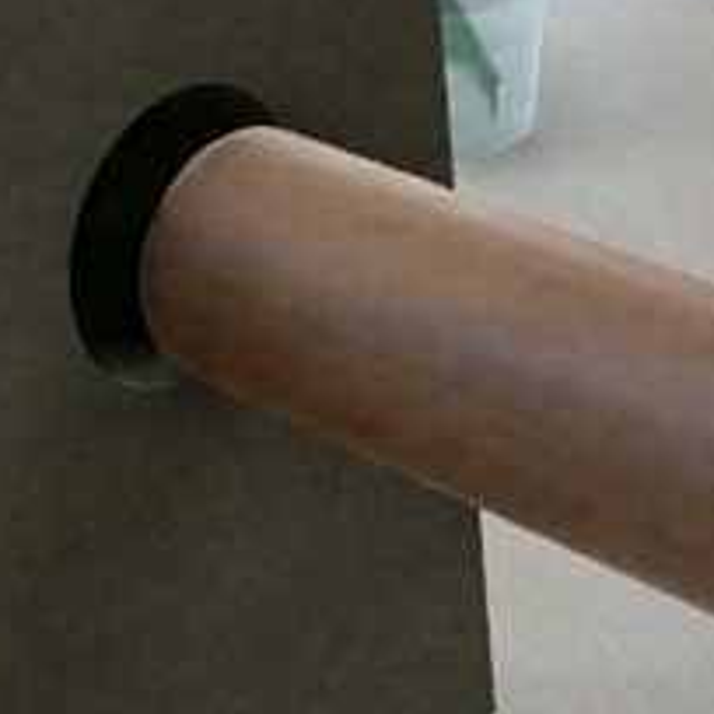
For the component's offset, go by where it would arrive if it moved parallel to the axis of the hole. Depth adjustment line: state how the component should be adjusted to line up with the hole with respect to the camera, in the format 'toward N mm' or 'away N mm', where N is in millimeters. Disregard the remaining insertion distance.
toward 3.5 mm
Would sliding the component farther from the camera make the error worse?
Yes
